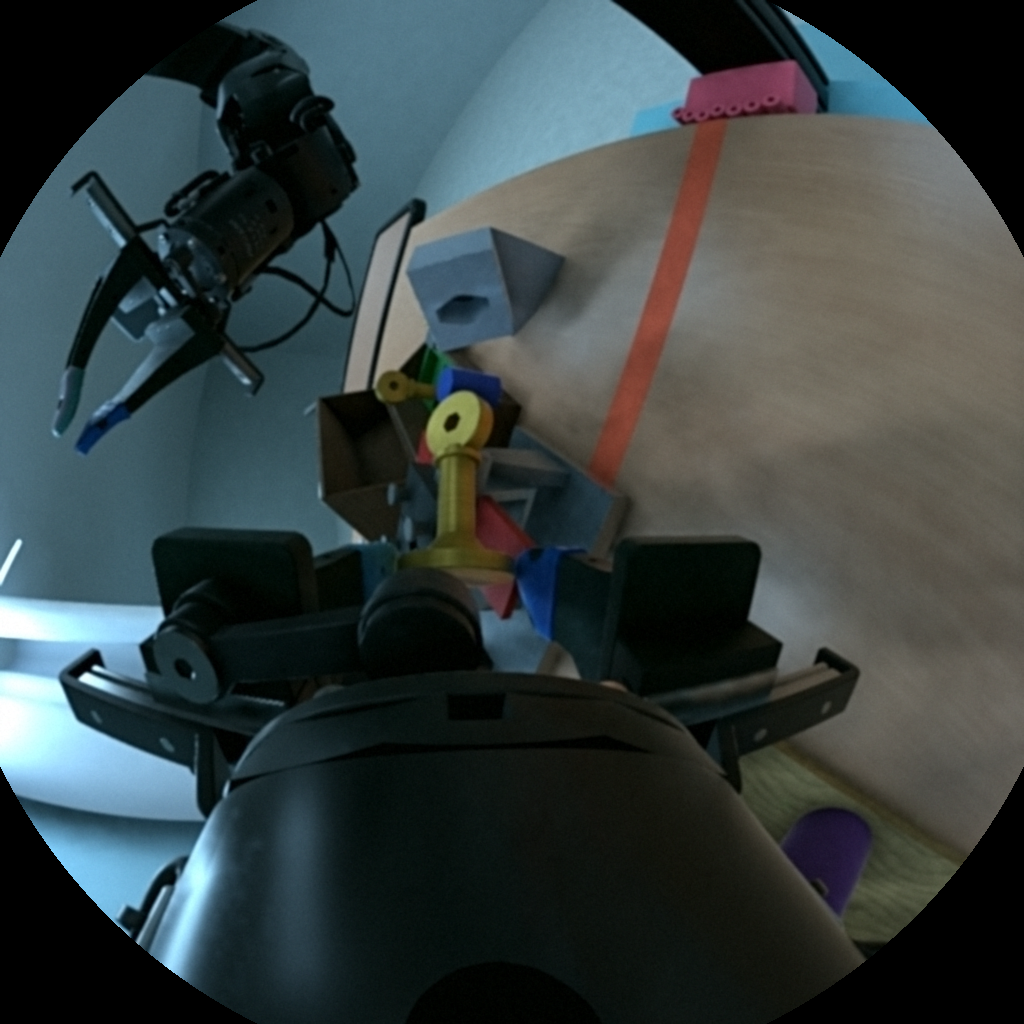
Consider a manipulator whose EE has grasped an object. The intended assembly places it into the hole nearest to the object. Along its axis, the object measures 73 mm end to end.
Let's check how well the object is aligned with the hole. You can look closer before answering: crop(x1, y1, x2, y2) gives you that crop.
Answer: crop(230, 210, 690, 670)
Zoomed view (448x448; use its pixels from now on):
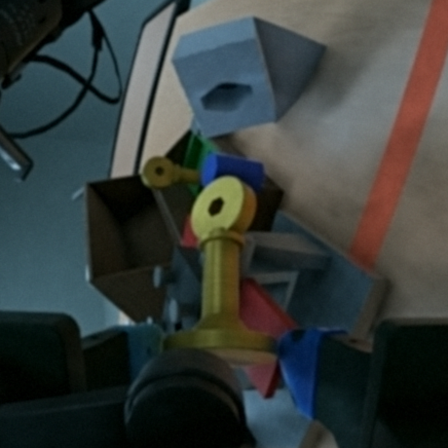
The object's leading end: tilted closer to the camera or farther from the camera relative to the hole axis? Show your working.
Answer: Leading end at (223, 182)
50 mm back along its center line: (220, 296)
If it were straight, that would be at (222, 281)
The difference has a component of 18.1 px farther from the camera
At about 1.59 px/mm, that's 18.1 / 1.59 = 11.4 mm
Its rear end leans asin(11.4 / 50) = 13° that way, so its leading end points closer to the camera
So: Closer
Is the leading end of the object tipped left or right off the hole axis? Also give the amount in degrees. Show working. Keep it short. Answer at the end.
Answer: Leading end at (223, 182)
50 mm back along its center line: (220, 296)
If it were straight, that would be at (222, 281)
The difference has a component of 2.1 px left
At about 2.88 px/mm, that's 2.1 / 2.88 = 0.7 mm
Its rear end leans asin(0.7 / 50) = 1° that way, so its leading end points right
So: 1° right
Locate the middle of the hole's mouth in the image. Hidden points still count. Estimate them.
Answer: (227, 97)
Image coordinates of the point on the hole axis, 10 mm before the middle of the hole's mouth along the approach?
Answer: (226, 105)
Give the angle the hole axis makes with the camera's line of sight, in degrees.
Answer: 28
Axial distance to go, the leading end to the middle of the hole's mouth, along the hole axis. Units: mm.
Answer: 76.1 mm
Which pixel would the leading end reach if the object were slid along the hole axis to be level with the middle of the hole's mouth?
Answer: (226, 97)
